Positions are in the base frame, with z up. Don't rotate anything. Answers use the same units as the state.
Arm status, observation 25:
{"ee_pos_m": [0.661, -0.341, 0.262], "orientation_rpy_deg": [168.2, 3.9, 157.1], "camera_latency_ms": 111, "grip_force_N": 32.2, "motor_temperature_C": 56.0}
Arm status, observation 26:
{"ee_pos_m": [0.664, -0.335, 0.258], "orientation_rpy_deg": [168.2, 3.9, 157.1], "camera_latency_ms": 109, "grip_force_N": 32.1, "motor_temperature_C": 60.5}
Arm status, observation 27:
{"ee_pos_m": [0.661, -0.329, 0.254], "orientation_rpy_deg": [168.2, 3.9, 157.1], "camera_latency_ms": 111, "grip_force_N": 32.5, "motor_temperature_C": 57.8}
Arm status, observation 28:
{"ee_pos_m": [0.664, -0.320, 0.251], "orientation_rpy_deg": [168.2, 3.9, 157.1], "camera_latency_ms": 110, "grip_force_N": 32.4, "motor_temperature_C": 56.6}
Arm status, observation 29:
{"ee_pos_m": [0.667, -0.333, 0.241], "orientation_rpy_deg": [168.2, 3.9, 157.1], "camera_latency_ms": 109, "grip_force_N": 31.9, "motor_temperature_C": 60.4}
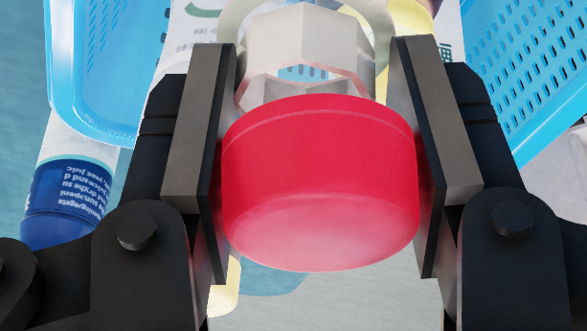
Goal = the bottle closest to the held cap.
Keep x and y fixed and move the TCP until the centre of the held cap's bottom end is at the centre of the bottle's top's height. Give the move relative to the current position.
[0.000, 0.000, -0.011]

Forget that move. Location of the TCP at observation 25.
[0.661, -0.341, 0.262]
